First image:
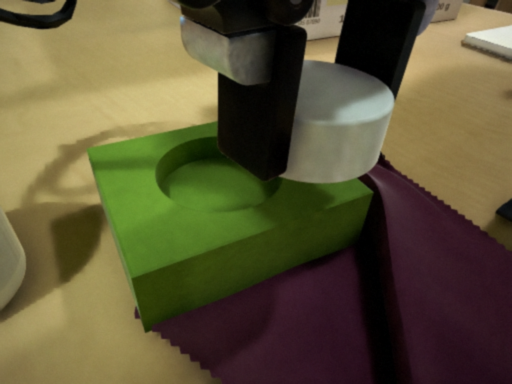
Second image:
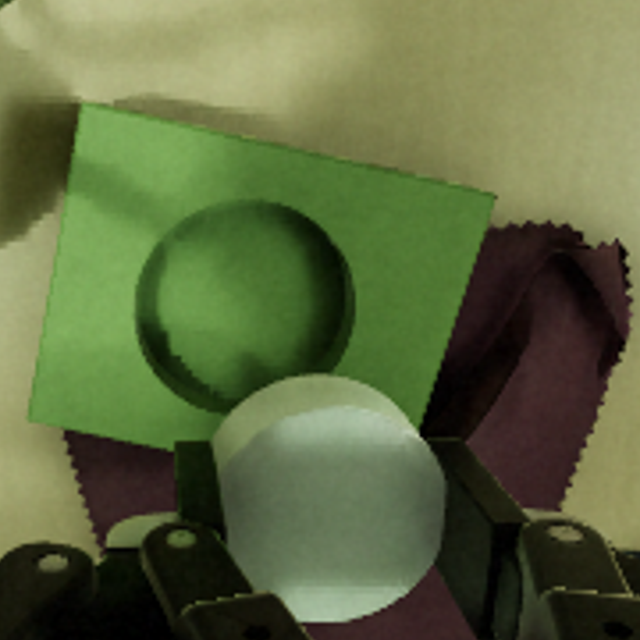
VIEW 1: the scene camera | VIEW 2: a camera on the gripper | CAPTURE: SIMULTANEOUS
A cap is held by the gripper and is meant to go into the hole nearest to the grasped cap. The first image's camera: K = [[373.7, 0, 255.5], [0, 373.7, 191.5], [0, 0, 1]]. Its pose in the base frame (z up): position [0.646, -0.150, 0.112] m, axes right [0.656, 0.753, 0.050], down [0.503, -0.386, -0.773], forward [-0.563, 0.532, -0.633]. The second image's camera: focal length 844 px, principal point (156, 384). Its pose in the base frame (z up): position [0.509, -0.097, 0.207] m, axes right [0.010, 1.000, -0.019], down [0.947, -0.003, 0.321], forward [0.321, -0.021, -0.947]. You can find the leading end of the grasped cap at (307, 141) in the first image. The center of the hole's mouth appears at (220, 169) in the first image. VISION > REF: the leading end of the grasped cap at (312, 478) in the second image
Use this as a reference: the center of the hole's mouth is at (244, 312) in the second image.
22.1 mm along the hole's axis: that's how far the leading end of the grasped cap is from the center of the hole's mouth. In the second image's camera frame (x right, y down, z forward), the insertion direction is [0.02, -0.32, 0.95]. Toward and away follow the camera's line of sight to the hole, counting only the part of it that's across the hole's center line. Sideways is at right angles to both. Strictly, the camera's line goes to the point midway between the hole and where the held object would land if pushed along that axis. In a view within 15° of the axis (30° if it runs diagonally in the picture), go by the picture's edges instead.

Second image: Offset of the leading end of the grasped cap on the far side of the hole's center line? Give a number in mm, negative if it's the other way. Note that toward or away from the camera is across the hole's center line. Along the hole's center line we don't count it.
+31.7
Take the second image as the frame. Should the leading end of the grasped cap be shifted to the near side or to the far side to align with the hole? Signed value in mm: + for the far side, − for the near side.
-31.7
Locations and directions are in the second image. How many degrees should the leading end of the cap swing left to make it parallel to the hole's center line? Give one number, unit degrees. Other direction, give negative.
-1
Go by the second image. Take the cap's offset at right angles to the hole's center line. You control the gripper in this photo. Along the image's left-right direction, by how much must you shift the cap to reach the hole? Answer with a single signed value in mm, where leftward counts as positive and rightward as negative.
+1.9 mm
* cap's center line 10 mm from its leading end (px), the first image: (312, 112)
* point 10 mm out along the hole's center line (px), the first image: (220, 146)
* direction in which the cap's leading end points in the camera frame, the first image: [-0.06, 0.78, 0.62]
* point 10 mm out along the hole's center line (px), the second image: (248, 324)
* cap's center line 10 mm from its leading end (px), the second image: (321, 500)
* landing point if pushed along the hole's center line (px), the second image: (297, 436)
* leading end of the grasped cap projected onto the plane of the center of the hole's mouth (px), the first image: (298, 195)
